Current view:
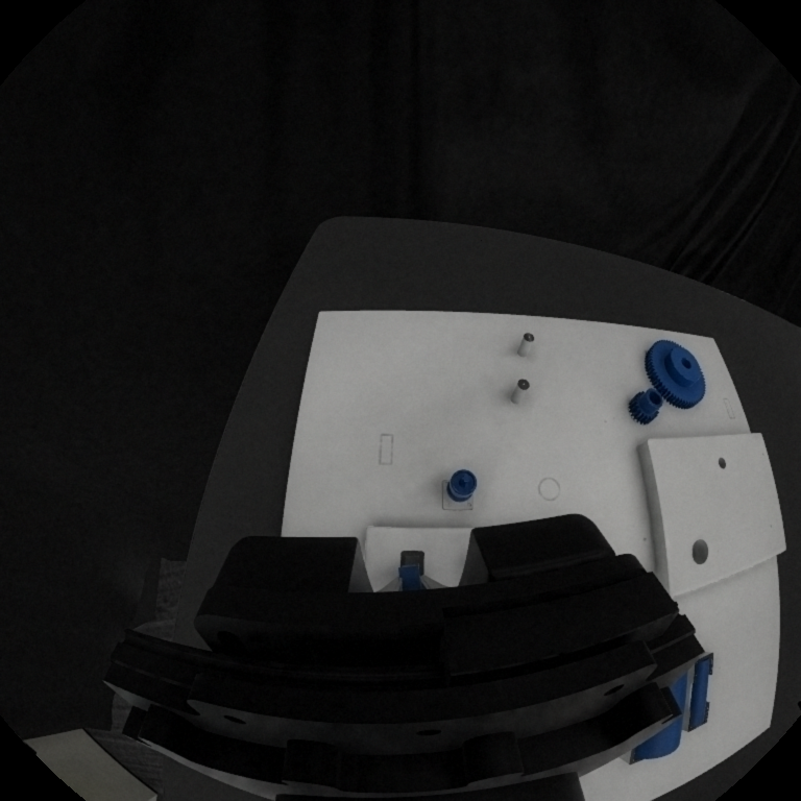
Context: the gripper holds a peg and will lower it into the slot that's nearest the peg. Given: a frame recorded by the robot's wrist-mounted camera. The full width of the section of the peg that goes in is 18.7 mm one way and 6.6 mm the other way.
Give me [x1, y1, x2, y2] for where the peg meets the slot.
[360, 510, 470, 620]
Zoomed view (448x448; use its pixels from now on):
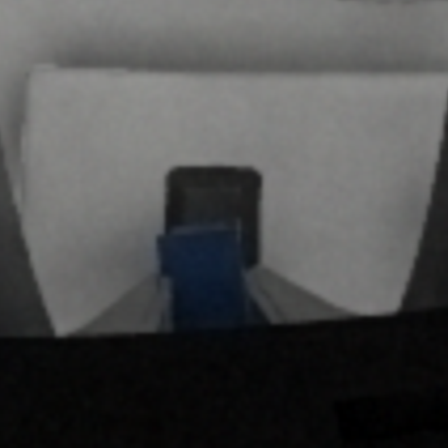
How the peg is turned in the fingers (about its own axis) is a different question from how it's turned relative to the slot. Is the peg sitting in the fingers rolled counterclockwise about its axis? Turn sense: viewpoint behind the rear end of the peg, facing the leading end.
Yes
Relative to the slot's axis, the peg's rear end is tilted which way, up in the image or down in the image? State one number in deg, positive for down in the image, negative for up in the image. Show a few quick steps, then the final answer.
Leading end at (205,294)
10 mm back along its center line: (208,316)
If it were straight, that would be at (206,295)
The difference has a component of 20.8 px down in the image
At about 8.21 px/mm, that's 20.8 / 8.21 = 2.5 mm
Its rear end leans asin(2.5 / 10) = 14° that way, so its leading end points up in the image
Answer: 14
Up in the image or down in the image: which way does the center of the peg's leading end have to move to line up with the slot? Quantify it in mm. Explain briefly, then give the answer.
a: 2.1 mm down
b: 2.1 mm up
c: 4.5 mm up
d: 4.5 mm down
Leading end at (205,294), slot at (211,259)
Gap along the axis ≈ 4.0 mm
Pushed straight in, it lands at (205,294)
Its miss has a component of 34.6 px down in the image
Scale that way ≈ 7.61 px/mm
Offset = 34.6 / 7.61 = 4.5 mm
Answer: c
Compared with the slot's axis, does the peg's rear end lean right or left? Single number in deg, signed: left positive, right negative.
-1
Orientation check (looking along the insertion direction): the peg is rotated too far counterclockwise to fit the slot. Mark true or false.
True
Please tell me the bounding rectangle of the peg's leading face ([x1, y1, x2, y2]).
[170, 220, 240, 365]
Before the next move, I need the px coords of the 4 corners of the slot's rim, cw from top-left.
(184,184), (242,185), (239,334), (180,332)
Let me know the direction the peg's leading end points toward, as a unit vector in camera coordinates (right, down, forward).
[0.00, 0.25, 0.97]
